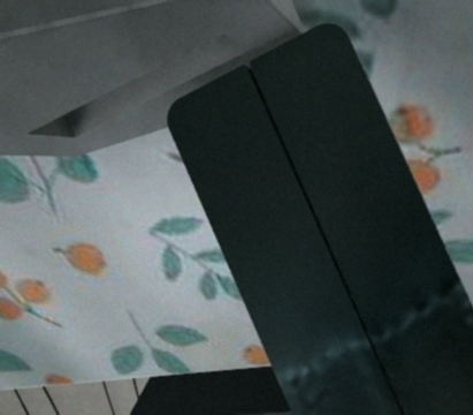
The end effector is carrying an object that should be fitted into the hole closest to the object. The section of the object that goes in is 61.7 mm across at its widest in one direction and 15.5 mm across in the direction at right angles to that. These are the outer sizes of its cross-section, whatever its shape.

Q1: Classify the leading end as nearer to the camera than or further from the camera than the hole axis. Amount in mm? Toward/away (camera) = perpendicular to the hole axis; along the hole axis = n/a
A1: Further, 1.5 mm
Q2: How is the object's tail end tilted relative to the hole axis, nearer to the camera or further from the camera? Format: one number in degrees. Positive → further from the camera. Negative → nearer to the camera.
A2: -4.9
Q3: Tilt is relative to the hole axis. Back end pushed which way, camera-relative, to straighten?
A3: Away from the camera.
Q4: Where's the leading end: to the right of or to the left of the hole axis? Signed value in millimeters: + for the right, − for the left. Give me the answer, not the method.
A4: 34.0
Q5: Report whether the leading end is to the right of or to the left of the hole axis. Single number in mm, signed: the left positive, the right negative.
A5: -34.0
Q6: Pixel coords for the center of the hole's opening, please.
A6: (141, 90)
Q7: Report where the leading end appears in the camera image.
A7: (256, 69)
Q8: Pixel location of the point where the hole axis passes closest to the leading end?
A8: (148, 106)
